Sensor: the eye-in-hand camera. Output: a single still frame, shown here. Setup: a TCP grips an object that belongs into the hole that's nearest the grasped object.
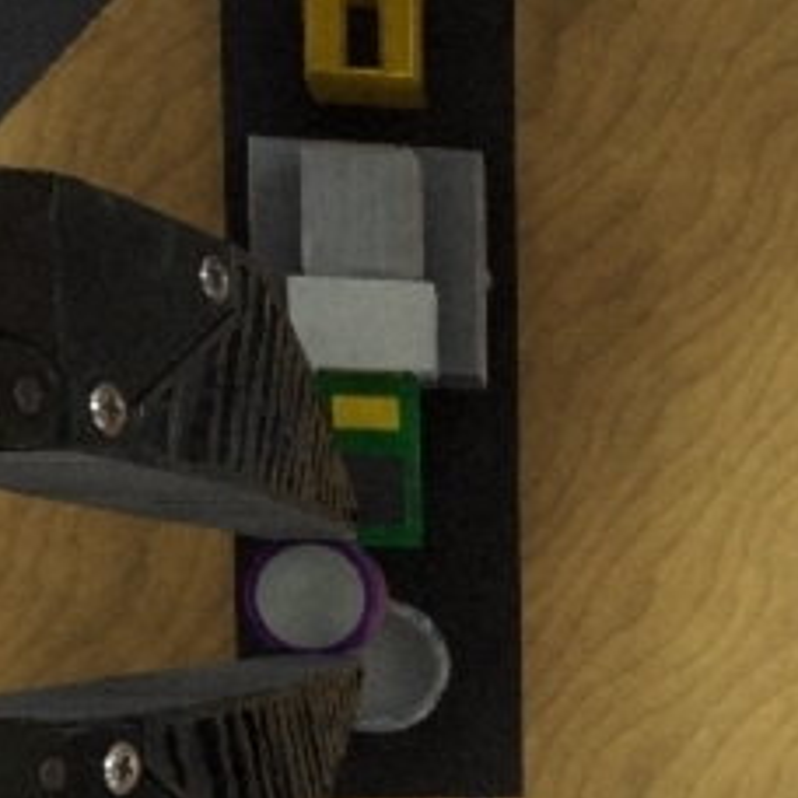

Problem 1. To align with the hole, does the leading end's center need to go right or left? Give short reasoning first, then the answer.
Leading end at [325, 597], hole at [377, 665]
Gap along the axis ≈ 30.8 mm
Pushed straight in, it lands at [353, 600]
Its miss has a component of 21.8 px left
Scale that way ≈ 6.14 px/mm
Offset = 21.8 / 6.14 = 3.6 mm
Final answer: right

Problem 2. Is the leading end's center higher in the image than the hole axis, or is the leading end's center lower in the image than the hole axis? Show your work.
Leading end at [325, 597], hole at [377, 665]
Gap along the axis ≈ 30.8 mm
Pushed straight in, it lands at [353, 600]
Its miss has a component of 65.5 px up in the image
Scale that way ≈ 5.89 px/mm
Offset = 65.5 / 5.89 = 11.1 mm
Final answer: higher
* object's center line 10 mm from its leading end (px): [310, 596]
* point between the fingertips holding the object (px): [325, 596]
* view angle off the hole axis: 7°
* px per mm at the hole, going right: 6.1
